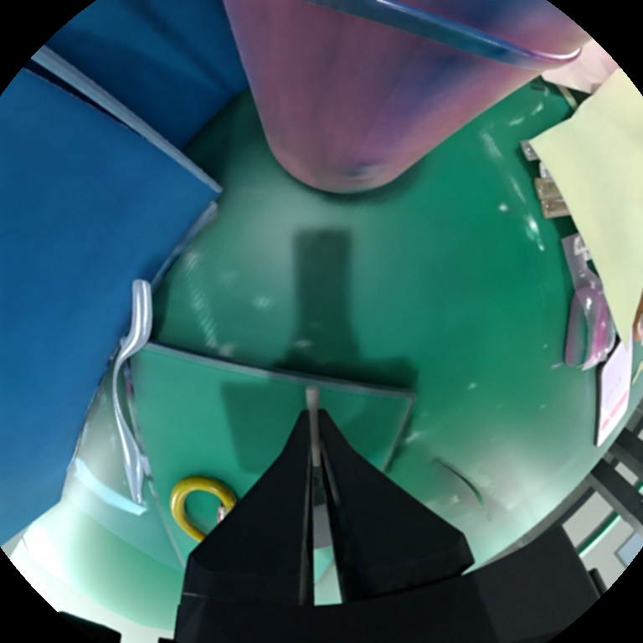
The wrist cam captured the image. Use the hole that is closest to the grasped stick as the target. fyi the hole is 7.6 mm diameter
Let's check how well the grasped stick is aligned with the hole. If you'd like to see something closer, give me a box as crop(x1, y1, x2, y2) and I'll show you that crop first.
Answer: crop(250, 420, 360, 530)
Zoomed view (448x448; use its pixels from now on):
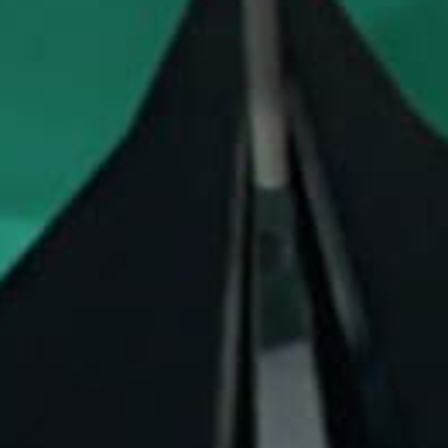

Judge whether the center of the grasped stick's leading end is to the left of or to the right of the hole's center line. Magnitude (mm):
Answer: Right, 2 mm

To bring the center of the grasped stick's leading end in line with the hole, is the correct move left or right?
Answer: Left

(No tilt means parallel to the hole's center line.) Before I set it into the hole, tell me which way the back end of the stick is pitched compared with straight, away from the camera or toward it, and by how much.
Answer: Away from the camera by 4.2°

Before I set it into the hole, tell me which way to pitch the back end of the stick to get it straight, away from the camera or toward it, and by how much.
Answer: Toward the camera by 4.2°

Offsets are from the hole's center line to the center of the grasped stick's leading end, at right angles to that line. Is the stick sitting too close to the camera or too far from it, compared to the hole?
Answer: Too far

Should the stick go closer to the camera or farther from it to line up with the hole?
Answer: Closer

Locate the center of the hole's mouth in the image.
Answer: (253, 252)

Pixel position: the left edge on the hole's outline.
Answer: (218, 253)

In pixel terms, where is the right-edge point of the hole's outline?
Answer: (287, 251)

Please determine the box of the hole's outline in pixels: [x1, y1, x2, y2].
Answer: [218, 228, 287, 277]

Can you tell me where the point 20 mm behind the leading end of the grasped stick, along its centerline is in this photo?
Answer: (261, 25)

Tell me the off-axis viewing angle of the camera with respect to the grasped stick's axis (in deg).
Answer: 49.2°

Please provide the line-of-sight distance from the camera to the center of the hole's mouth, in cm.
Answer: 13.0 cm

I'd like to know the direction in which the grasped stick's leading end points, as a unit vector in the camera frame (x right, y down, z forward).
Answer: [0.03, 0.98, 0.19]

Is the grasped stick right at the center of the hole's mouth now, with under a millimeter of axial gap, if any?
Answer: No

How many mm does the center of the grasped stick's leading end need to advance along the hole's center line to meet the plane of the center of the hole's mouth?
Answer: 10 mm

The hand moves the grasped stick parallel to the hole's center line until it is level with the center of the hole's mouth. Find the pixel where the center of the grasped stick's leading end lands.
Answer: (271, 235)

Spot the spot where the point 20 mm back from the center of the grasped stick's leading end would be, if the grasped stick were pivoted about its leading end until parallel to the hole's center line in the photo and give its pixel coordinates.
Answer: (265, 33)

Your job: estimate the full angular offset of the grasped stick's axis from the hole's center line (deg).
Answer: 4.4°
